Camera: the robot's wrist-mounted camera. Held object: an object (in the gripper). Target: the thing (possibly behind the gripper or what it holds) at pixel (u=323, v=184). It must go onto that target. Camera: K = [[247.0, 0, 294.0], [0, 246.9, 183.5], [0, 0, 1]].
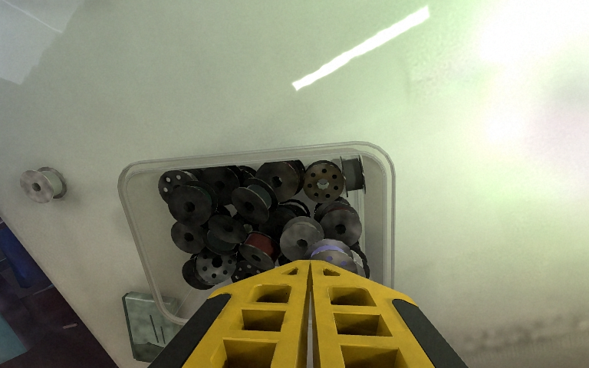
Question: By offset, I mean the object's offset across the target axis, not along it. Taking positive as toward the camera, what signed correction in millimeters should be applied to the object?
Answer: +24.9 mm
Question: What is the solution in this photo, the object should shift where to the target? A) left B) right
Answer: A
